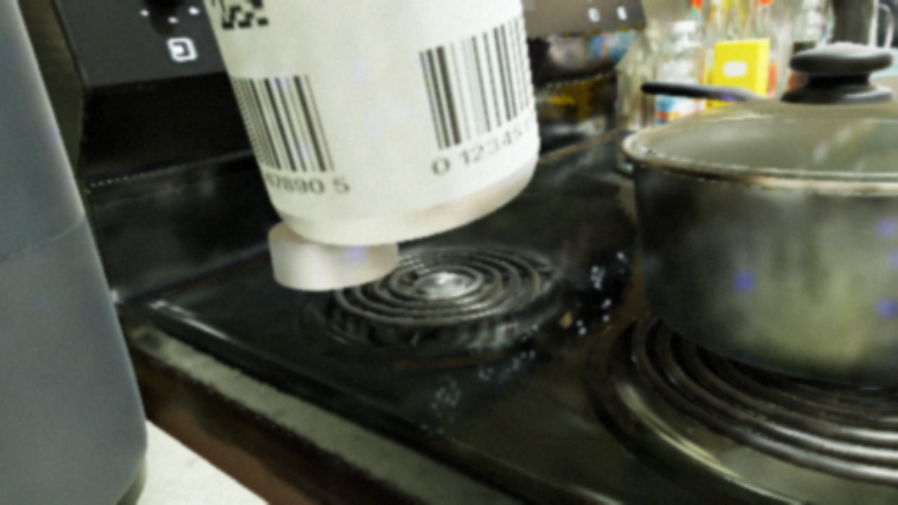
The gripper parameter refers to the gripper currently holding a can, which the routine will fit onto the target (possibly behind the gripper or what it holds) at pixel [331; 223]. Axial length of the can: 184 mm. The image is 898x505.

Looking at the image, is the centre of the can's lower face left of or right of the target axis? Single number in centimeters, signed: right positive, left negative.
1.66
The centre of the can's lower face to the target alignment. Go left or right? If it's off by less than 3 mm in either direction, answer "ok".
Left
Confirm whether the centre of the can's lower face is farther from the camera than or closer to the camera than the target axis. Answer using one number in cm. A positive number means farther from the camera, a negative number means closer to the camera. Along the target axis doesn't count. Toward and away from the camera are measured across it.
-0.42
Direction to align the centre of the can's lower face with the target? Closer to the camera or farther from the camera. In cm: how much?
Farther, 0.42 cm
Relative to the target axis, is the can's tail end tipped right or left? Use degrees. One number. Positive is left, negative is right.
7.3
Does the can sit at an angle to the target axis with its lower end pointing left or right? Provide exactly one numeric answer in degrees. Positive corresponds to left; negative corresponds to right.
-7.3
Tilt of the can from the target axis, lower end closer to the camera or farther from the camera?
Farther
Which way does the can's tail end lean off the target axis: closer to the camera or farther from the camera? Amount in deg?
Closer, 7.1 degrees
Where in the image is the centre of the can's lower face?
(410, 188)
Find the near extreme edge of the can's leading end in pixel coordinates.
(427, 238)
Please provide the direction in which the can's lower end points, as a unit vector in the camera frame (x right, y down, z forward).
[0.19, 0.88, 0.45]
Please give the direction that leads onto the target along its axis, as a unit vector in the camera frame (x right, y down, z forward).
[0.08, 0.94, 0.32]
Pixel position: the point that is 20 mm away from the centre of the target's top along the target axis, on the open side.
(317, 125)
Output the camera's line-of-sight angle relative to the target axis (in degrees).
74.9 degrees
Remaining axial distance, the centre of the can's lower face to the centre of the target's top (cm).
0.64 cm
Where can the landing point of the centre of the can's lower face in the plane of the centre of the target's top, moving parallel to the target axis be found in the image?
(413, 219)
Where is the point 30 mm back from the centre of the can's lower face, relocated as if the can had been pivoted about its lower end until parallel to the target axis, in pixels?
(394, 30)
